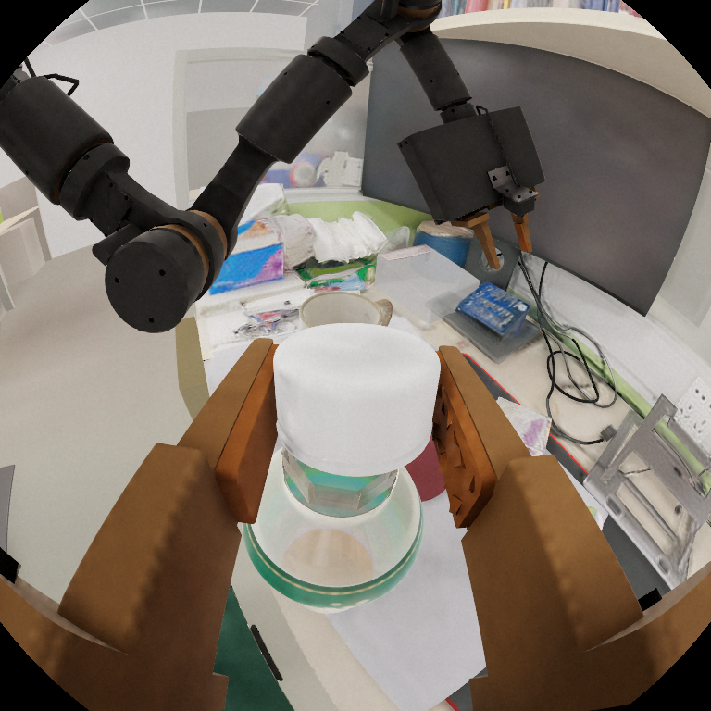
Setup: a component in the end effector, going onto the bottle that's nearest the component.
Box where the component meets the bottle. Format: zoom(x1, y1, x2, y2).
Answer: zoom(240, 340, 480, 580)
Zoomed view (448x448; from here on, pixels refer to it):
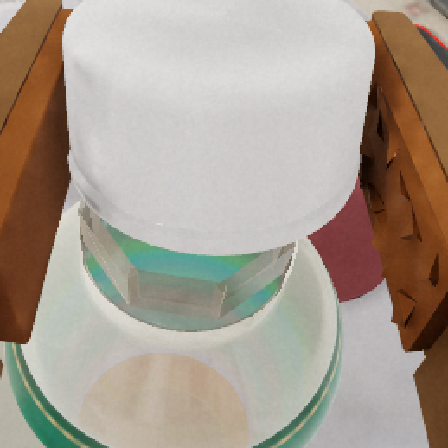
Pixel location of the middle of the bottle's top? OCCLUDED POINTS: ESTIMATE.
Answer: (191, 192)
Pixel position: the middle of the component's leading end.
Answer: (213, 153)
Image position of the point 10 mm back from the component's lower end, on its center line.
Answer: (217, 71)
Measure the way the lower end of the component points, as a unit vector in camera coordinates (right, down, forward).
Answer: [-0.04, 0.91, 0.42]
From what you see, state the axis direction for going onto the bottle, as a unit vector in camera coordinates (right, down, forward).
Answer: [-0.10, 0.76, 0.65]
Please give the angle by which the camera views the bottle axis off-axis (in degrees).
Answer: 33
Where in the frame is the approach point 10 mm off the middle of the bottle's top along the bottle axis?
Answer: (199, 135)
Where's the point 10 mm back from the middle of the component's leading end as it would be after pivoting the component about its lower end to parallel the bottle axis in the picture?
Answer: (224, 89)
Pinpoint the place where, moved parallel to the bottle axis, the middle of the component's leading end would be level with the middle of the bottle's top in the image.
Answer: (209, 176)
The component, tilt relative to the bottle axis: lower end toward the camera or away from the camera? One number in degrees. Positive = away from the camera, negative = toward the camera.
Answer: -15
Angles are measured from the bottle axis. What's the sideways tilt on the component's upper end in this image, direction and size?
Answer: Left, 5°
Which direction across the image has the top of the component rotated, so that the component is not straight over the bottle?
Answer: Left
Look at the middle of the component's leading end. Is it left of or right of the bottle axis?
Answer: Right
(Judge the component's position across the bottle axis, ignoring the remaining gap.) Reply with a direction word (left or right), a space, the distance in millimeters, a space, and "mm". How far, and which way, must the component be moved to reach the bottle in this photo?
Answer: left 1.7 mm
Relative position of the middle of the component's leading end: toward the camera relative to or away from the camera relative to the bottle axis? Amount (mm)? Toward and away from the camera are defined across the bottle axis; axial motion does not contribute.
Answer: 2.4 mm away
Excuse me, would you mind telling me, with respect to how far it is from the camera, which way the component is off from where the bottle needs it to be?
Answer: Too far from the camera
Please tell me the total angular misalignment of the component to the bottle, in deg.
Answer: 16
